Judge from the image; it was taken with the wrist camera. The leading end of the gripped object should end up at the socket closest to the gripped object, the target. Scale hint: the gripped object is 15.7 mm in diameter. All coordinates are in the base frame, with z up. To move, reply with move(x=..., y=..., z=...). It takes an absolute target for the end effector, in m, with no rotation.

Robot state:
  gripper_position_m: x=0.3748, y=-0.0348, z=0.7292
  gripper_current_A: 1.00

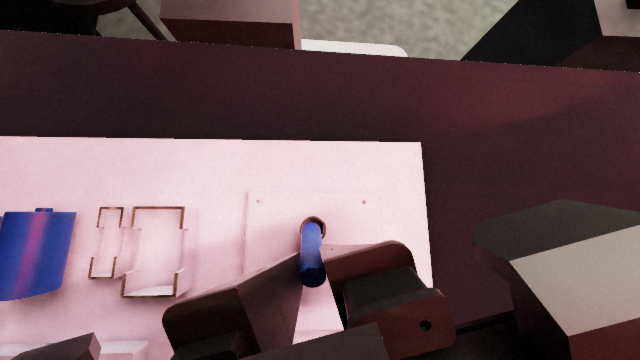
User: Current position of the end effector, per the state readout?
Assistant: x=0.3748, y=-0.0348, z=0.7292
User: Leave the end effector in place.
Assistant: move(x=0.3748, y=-0.0348, z=0.7292)
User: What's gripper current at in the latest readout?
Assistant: 1.00 A
